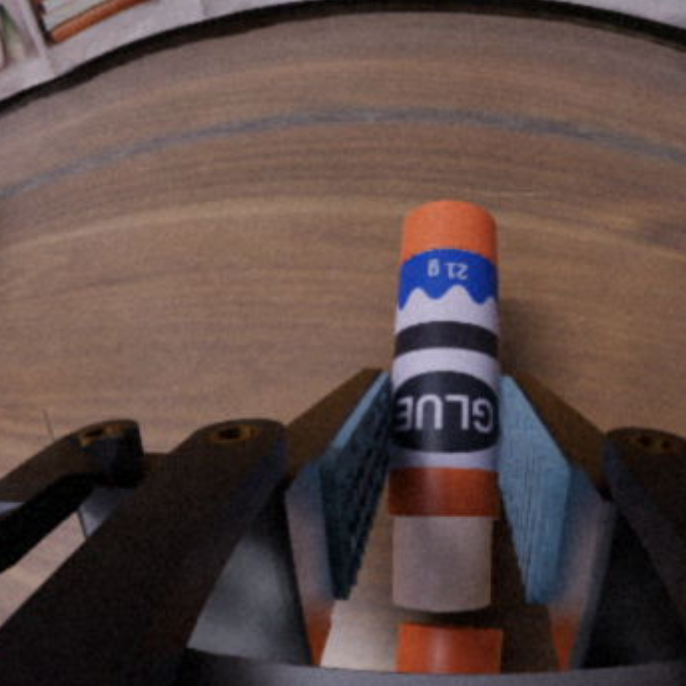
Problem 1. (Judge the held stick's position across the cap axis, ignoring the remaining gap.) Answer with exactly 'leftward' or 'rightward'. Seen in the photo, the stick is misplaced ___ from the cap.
leftward
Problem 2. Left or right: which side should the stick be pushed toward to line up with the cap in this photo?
right
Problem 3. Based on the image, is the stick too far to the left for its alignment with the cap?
Yes
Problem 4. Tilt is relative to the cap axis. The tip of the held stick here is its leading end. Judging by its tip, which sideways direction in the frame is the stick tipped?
Right
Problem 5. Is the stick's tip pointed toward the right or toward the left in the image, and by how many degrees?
Toward the right, 4°
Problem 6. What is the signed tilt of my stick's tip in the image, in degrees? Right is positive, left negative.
4°
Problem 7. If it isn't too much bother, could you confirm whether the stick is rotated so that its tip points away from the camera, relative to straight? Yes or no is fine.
Yes
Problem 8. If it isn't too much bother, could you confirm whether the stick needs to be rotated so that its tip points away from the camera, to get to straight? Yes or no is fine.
No
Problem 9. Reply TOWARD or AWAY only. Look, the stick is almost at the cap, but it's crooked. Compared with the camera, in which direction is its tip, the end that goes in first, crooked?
AWAY
